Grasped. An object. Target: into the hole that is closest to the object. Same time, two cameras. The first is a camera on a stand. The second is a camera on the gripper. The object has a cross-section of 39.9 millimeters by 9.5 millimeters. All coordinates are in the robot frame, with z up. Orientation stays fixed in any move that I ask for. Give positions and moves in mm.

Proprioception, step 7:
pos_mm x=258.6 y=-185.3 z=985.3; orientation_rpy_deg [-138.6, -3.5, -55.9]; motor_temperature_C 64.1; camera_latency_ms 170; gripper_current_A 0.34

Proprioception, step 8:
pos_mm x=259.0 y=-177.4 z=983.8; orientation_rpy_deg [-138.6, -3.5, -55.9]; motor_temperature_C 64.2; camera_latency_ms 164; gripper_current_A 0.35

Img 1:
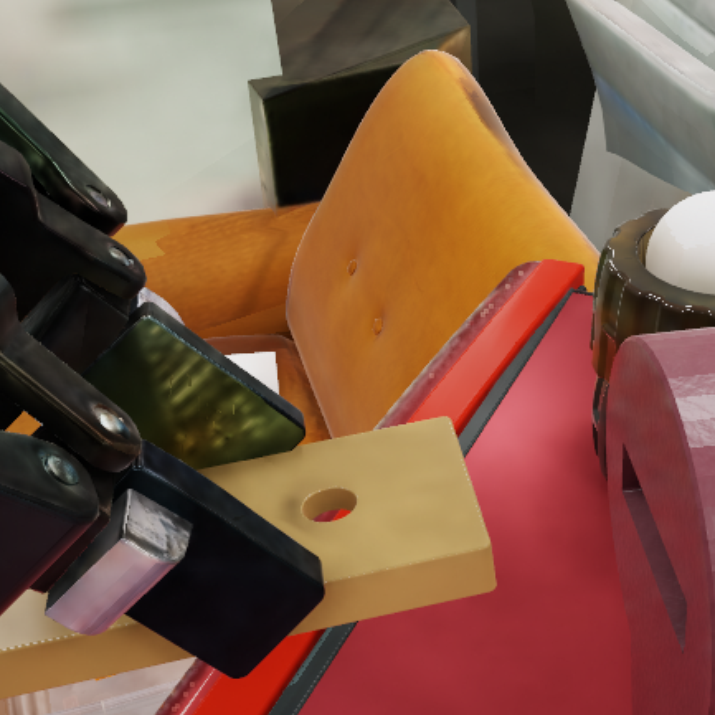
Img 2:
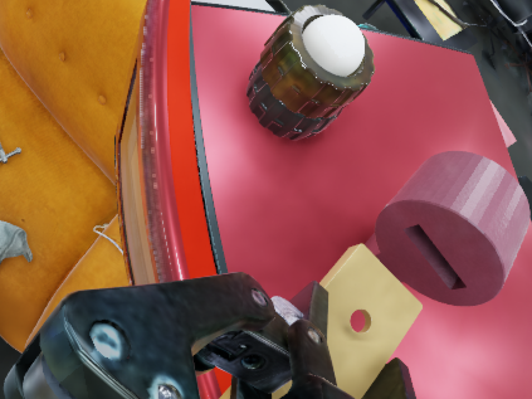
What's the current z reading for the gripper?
983.8
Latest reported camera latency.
164 ms
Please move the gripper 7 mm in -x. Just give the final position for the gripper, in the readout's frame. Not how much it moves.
x=252.0 y=-177.4 z=983.8
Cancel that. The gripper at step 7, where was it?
x=258.6 y=-185.3 z=985.3
